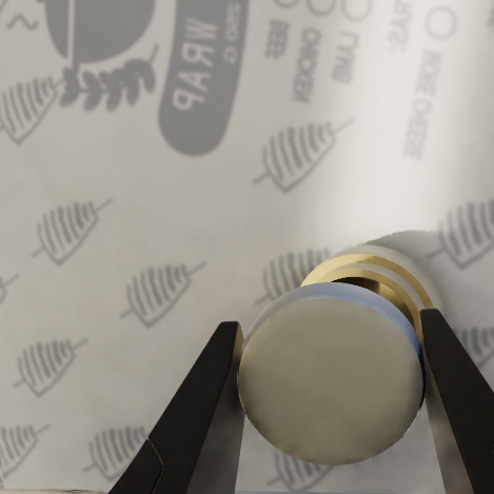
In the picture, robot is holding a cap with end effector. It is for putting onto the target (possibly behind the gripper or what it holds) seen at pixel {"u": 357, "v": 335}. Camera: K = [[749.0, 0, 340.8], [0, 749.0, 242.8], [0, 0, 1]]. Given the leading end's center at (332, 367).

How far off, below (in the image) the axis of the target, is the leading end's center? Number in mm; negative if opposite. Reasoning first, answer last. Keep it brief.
Leading end at (332, 367), target at (357, 335)
Gap along the axis ≈ 24.5 mm
Pushed straight on, it lands at (358, 333)
Its miss has a component of 1.6 px up in the image
Scale that way ≈ 3.88 px/mm
Offset = 1.6 / 3.88 = 0.4 mm
Final answer: -0.4
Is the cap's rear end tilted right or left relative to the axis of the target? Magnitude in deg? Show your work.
Leading end at (332, 367)
10 mm back along its center line: (329, 389)
If it were straight, that would be at (319, 383)
The difference has a component of 9.6 px right
At about 4.76 px/mm, that's 9.6 / 4.76 = 2.0 mm
Its rear end leans asin(2.0 / 10) = 12° that way, so its leading end points left
Final answer: right, 12 degrees
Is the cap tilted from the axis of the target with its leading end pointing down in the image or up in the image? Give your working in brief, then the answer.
Leading end at (332, 367)
10 mm back along its center line: (329, 389)
If it were straight, that would be at (319, 383)
The difference has a component of 4.9 px down in the image
At about 4.66 px/mm, that's 4.9 / 4.66 = 1.1 mm
Its rear end leans asin(1.1 / 10) = 6° that way, so its leading end points up in the image
Final answer: up
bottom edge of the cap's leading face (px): (333, 447)
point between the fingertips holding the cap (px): (323, 329)
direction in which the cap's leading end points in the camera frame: [0.05, -0.29, 0.96]
